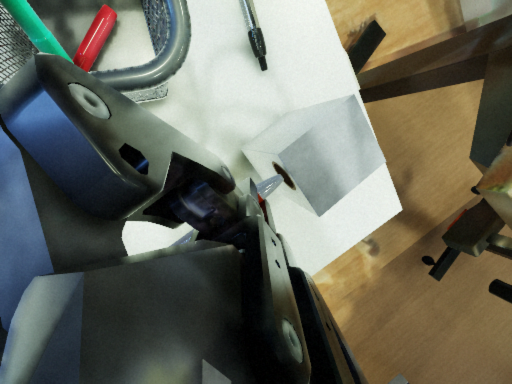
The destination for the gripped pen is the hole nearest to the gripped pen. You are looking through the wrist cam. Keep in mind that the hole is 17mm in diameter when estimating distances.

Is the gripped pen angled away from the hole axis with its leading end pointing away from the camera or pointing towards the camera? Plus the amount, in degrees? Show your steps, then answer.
If it were straight, the gripped pen would be seen about 78° from end-on
It's seen about 89° from end-on
Its back end leans 89 - 78 = 11° away from the camera, so its leading end points towards the camera
So: Towards, 11°
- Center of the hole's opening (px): [283, 176]
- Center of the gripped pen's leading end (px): [282, 176]
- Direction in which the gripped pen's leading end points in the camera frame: [0.81, -0.57, -0.11]
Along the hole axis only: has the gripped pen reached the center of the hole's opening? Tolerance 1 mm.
Yes
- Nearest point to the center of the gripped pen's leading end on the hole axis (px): [282, 177]
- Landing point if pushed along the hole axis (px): [283, 175]
